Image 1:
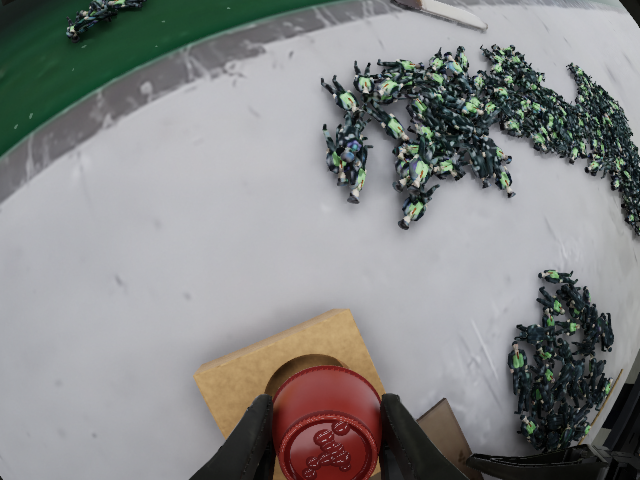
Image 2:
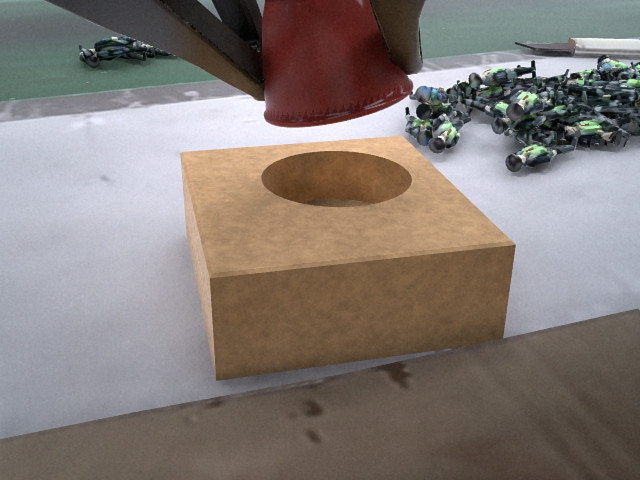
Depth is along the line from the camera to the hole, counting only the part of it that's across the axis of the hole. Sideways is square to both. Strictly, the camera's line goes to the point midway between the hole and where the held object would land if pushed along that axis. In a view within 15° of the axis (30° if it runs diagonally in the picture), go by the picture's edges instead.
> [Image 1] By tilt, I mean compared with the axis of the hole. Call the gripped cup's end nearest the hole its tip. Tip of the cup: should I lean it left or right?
Left.
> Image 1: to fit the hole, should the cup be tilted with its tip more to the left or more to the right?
left
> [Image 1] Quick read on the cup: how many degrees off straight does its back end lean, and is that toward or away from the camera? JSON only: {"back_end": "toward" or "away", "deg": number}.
{"back_end": "toward", "deg": 7}
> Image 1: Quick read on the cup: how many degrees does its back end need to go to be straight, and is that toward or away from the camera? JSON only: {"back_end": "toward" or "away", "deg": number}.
{"back_end": "away", "deg": 7}
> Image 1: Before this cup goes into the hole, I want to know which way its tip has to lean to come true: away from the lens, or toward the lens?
Toward the lens
